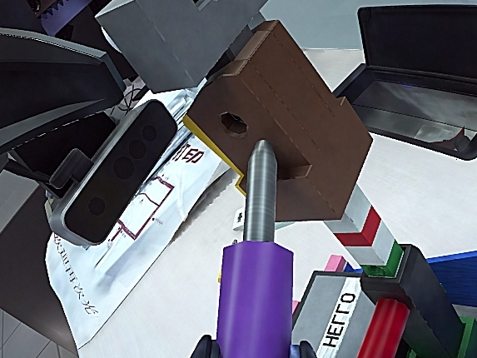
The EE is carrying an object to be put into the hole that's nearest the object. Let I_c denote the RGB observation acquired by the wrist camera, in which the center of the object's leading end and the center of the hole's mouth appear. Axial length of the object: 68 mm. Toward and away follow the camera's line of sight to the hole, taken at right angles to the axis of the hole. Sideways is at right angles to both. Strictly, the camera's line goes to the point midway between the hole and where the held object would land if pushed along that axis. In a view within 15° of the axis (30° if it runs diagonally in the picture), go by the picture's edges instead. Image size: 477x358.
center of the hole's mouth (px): (232, 125)
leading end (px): (263, 143)
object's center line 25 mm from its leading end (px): (258, 233)
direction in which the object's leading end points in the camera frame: [0.04, -0.91, 0.41]
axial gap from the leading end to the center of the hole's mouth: 2 mm
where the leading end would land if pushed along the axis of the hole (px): (267, 137)
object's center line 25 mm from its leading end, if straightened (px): (218, 223)
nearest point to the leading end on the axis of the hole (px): (228, 131)
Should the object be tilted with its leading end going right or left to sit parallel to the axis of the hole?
right
